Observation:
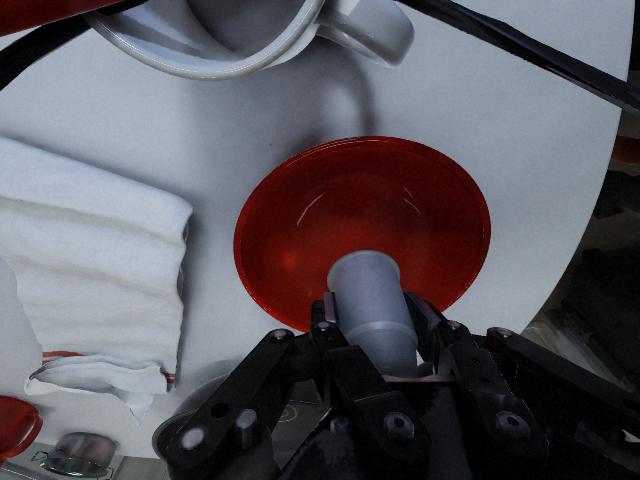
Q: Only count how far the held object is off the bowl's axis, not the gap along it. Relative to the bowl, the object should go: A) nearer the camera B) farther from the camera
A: A
